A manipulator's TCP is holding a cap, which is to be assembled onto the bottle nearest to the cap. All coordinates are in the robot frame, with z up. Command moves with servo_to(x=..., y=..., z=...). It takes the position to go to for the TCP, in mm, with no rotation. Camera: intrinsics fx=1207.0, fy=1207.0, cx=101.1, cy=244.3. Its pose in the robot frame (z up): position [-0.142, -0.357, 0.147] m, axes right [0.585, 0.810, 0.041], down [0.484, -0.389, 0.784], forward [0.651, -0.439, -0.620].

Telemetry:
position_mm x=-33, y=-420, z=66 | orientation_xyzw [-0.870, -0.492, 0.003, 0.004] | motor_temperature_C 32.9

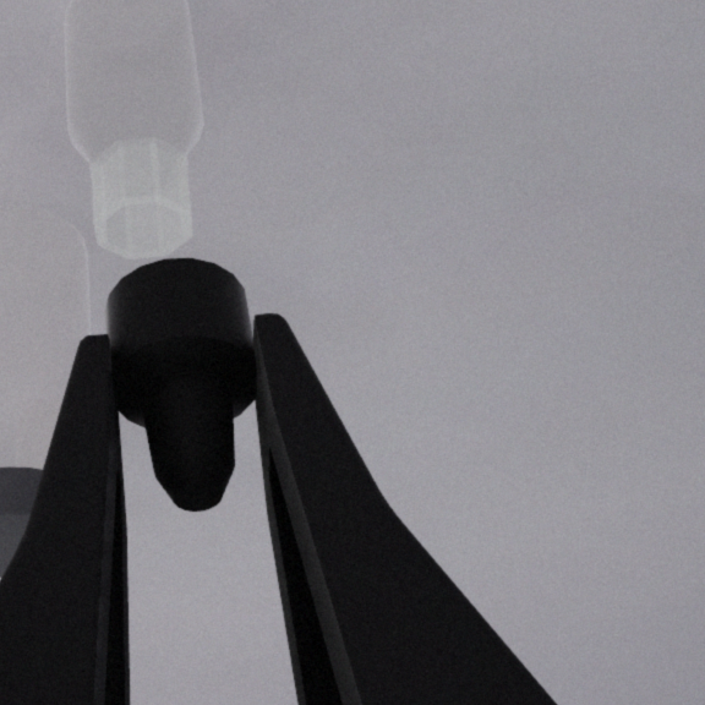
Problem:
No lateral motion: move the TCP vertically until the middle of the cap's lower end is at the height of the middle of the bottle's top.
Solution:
servo_to(x=-33, y=-420, z=53)
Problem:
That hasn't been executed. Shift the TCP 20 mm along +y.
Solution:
servo_to(x=-33, y=-400, z=66)
